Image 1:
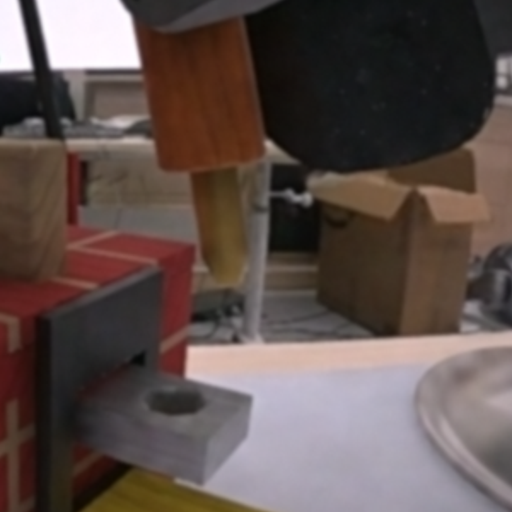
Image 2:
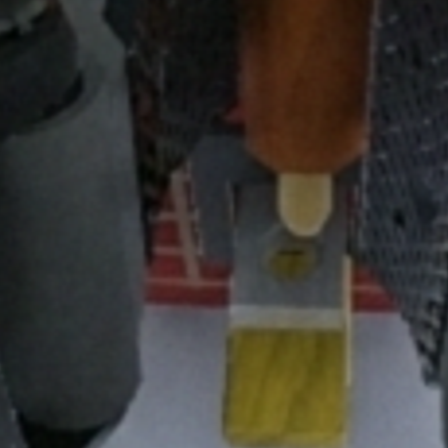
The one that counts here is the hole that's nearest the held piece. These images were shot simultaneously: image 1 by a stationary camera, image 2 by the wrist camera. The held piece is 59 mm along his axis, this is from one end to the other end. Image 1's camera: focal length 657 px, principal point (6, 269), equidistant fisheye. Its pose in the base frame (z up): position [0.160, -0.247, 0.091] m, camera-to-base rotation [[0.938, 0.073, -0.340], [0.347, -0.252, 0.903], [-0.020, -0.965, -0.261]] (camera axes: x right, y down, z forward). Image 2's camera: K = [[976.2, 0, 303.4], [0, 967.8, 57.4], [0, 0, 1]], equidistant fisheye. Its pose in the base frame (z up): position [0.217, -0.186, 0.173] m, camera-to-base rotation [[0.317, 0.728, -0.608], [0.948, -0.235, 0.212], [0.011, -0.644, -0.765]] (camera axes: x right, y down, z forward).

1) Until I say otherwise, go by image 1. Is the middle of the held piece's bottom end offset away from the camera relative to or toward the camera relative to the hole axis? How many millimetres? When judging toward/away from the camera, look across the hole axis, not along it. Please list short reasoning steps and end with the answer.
Image 1: leading end at (229, 284), hole at (173, 400)
Image 2: leading end at (304, 227), hole at (289, 252)
Let g be the gap along the axis, d the offset away from image 1's camera, and s the offset to the right in image 1
s ≈ 6.1 mm
In image 1 it looks 15.2 mm out along the axis: 0.9 g + 0.44 d - 0.02 s = 15.2
In image 2 it looks 1.8 mm across the axis (right is positive): 0.94 d + 0.35 s = 1.8
Solving: g = 17.2 mm, d = -0.4 mm
Final answer: toward, 0.4 mm
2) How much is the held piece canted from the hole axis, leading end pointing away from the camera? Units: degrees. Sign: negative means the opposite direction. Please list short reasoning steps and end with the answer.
If it were straight, the held piece would be seen about 74° from end-on
It's seen about 78° from end-on
Its back end leans 78 - 74 = 4° away from the camera, so its leading end points toward the camera
Final answer: -4
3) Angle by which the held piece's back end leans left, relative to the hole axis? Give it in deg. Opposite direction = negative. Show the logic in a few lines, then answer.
Leading end at (229, 284)
30 mm back along its center line: (193, 50)
If it were straight, that would be at (237, 45)
The difference has a component of 43.9 px left
At about 8.01 px/mm, that's 43.9 / 8.01 = 5.5 mm
Its back end leans asin(5.5 / 30) = 11° that way, so its leading end points right
Final answer: 11
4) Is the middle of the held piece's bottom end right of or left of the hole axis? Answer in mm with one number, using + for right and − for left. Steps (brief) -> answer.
Leading end at (229, 284), hole at (173, 400)
Gap along the axis ≈ 17.3 mm
Pushed straight in, it lands at (217, 405)
Its miss has a component of 44.1 px right
Scale that way ≈ 7.17 px/mm
Offset = 44.1 / 7.17 = 6.2 mm
Final answer: 6.2
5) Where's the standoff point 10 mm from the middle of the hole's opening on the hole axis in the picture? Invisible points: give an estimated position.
(179, 332)
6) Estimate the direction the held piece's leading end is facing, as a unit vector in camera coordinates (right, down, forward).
[0.17, 0.98, 0.14]
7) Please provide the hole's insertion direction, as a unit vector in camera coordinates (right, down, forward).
[0.02, 0.97, 0.26]
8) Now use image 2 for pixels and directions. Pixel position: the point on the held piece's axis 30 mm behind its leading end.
(307, 36)
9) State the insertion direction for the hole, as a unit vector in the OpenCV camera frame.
[-0.01, 0.64, 0.76]
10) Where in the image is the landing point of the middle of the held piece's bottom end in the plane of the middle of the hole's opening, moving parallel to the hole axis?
(302, 288)
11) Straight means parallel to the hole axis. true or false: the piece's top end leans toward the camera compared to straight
false
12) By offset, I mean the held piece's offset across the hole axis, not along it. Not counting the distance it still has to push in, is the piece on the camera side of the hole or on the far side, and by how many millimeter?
On the camera side, 5.9 mm.
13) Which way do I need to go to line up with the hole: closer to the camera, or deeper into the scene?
Deeper into the scene.
